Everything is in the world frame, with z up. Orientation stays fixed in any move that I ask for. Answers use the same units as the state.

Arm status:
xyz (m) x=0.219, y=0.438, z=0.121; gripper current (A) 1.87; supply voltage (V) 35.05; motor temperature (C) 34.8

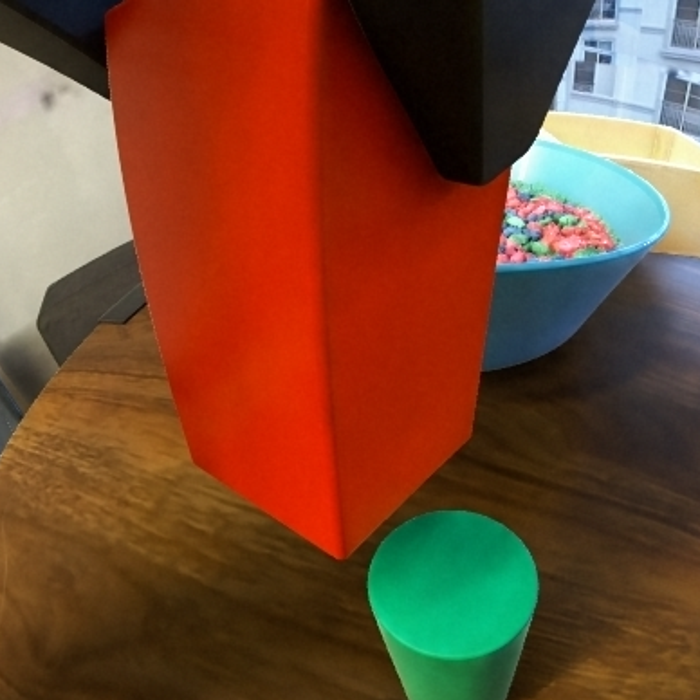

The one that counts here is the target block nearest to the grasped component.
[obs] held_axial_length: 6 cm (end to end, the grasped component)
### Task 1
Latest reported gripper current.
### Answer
1.87 A

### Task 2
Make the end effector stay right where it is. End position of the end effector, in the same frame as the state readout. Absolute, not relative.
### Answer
x=0.219, y=0.438, z=0.121
